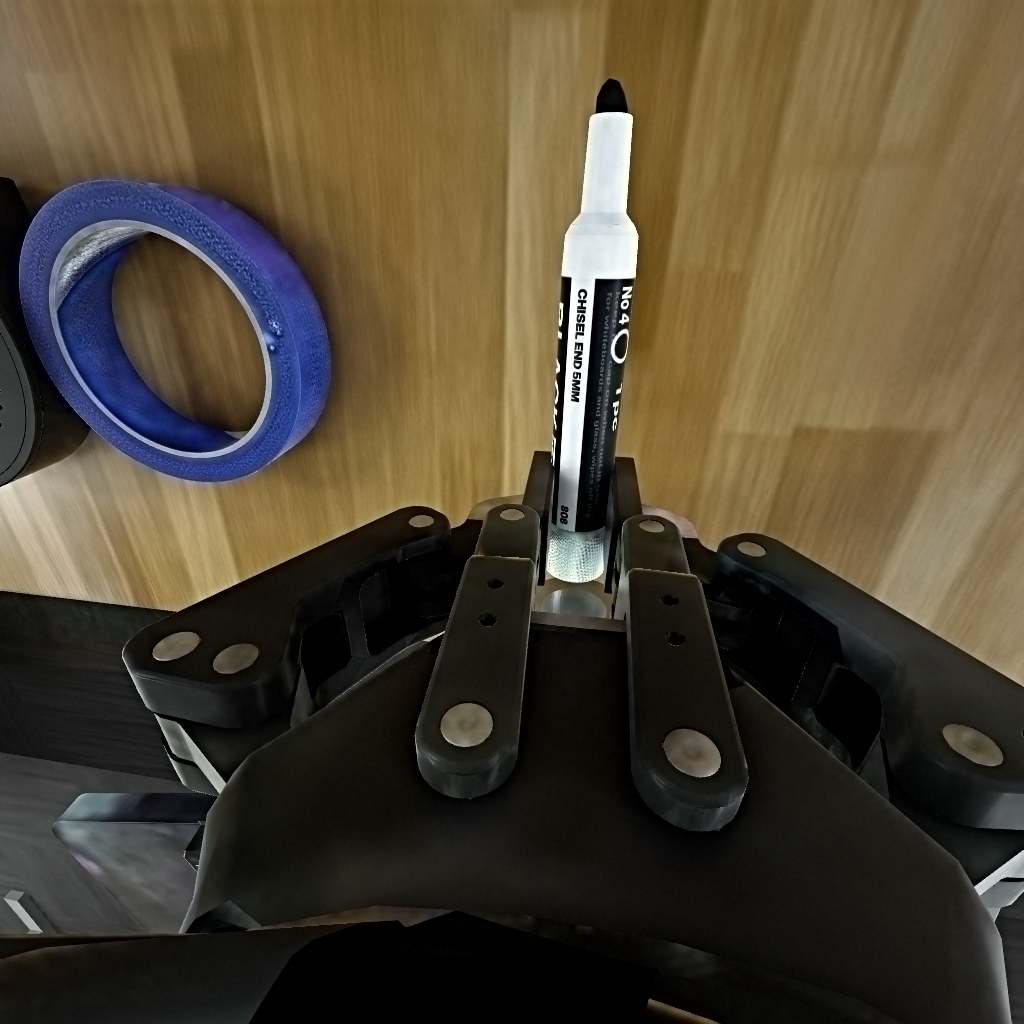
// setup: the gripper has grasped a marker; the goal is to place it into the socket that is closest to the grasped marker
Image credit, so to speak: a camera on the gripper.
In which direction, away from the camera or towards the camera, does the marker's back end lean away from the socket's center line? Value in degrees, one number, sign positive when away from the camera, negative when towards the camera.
0
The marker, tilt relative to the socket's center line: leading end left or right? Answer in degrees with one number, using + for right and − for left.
-1
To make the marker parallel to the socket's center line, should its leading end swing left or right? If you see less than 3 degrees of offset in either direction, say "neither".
neither
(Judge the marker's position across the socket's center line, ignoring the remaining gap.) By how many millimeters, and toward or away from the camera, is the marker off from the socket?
7 mm away from the camera.
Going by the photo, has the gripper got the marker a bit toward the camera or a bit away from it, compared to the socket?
A bit away from the camera, 7 mm.
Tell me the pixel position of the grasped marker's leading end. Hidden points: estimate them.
[574, 565]
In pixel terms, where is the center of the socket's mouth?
[573, 608]
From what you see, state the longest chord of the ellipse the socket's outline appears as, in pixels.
66
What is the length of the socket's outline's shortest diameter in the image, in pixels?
41
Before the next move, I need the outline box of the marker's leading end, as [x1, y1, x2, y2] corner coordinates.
[544, 549, 603, 583]
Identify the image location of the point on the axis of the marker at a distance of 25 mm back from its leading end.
[580, 492]
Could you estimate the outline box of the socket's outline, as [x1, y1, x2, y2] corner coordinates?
[541, 588, 606, 630]
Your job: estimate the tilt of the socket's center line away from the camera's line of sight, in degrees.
51
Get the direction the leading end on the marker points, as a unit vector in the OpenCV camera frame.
[-0.01, 0.88, 0.47]
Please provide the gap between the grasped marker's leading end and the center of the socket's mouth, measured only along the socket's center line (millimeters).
11
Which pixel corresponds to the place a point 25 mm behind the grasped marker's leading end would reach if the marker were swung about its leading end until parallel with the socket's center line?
[578, 492]
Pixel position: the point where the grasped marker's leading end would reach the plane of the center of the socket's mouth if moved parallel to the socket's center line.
[572, 595]
